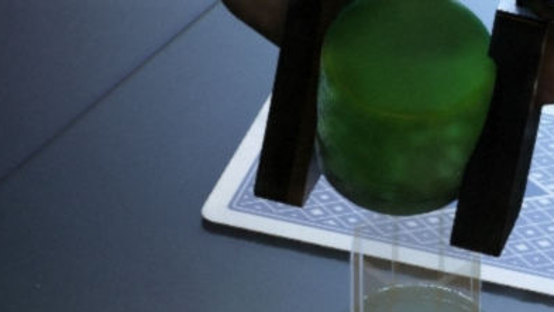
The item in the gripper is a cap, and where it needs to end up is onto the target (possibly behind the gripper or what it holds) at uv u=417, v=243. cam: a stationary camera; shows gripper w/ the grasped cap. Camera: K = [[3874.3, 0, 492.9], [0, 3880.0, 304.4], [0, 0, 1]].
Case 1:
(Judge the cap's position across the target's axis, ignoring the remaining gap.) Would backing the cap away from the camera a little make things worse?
Yes

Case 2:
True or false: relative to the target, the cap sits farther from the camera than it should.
True

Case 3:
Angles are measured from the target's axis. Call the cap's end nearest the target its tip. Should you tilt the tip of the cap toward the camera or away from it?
toward

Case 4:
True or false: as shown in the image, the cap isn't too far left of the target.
False

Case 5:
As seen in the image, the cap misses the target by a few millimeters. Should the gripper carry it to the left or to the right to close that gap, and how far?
To the right, 2.6 mm

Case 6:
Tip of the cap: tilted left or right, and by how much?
Left by 4°

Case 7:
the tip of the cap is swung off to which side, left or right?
left

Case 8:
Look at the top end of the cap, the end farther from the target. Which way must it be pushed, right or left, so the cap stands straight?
Left
